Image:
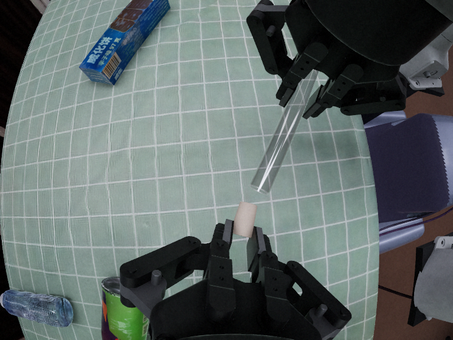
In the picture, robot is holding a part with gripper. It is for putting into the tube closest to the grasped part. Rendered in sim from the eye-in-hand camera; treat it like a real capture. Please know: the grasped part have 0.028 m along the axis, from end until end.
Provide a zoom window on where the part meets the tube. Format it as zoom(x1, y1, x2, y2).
zoom(190, 160, 290, 260)
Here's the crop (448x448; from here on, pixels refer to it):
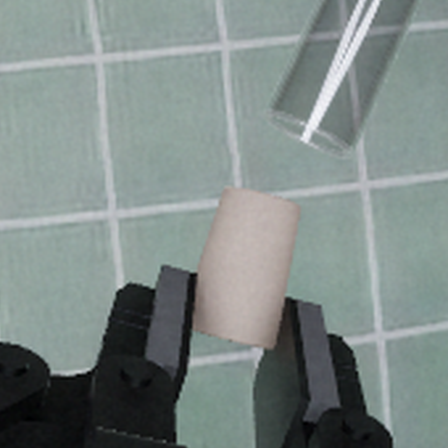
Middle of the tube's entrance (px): [306, 137]
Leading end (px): [263, 196]
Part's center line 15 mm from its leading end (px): [243, 272]
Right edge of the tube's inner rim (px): [346, 156]
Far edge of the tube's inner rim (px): [303, 143]
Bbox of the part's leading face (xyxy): [223, 185, 302, 206]
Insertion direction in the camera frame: [0.44, -0.88, 0.18]
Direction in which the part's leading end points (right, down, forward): [0.26, -0.94, 0.22]
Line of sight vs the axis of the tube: 81°
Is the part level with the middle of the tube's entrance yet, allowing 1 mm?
No
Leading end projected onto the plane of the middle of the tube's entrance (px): [294, 129]
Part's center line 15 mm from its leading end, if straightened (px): [228, 267]
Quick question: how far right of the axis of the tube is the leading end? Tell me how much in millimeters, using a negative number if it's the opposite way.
-2.7
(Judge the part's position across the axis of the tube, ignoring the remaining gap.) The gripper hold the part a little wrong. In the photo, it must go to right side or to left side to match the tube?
Right side
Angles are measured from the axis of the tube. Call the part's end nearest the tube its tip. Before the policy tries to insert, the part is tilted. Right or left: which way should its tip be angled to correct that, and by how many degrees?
Right, 11 degrees
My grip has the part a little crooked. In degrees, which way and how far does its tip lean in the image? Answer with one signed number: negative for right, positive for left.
11°
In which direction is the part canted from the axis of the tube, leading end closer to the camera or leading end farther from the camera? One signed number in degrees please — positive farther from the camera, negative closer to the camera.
1
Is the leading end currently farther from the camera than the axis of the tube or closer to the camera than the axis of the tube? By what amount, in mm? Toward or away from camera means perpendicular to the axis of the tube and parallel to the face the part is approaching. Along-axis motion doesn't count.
Unclear from this view: probably between 9.0 mm closer and 5.0 mm farther. I'd look again from closer, or from another side.
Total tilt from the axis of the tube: 11°
